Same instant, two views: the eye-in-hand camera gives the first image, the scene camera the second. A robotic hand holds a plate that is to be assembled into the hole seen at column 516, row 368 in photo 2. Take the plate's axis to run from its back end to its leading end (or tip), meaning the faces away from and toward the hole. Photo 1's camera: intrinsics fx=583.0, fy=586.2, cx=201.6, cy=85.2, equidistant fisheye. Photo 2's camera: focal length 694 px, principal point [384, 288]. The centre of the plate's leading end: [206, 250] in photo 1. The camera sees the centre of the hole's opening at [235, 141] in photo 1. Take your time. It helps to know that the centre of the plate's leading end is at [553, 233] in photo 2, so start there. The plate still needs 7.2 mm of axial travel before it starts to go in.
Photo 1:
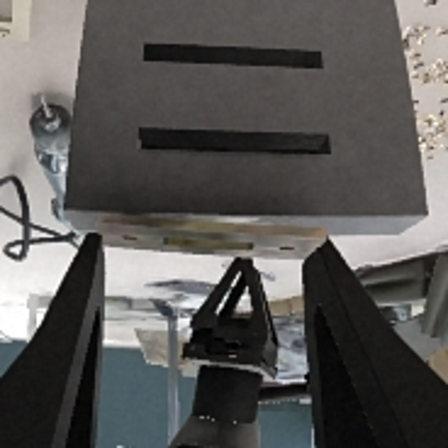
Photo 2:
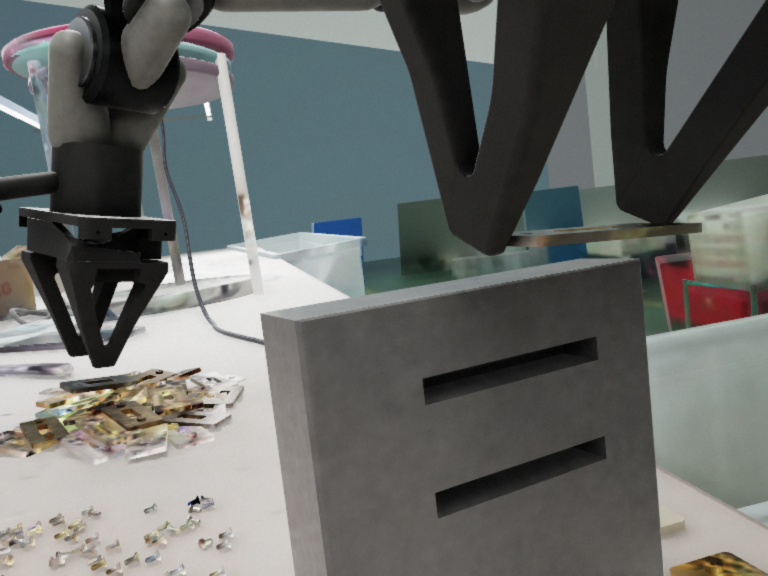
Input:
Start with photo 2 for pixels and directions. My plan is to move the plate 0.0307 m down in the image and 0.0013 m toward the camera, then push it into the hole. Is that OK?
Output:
No. Swing the plate's back end 2 deg up in the image, pivoting on its leading end. Roll it 3 deg counterclockwise, as seen from its back end. Then make that move, and guide it straight in.

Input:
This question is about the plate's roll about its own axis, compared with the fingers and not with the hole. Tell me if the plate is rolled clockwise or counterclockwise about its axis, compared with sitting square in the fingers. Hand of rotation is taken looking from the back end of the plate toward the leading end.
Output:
clockwise
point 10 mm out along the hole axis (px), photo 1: [241, 126]
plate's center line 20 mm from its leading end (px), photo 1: [212, 227]
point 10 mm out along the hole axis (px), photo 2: [546, 374]
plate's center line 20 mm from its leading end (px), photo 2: [625, 233]
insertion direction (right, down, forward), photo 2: [-0.47, -0.04, 0.88]
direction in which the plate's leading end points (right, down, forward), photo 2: [-0.49, -0.07, 0.87]
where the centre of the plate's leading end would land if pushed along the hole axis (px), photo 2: [532, 234]
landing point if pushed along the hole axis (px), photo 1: [203, 256]

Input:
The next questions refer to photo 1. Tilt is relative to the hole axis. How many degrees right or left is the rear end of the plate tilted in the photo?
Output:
2° left.

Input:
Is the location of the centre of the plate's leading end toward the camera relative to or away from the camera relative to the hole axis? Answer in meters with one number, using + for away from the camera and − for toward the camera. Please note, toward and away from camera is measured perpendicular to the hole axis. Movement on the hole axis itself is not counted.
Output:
-0.0307

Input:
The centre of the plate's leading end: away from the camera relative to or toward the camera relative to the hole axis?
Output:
toward
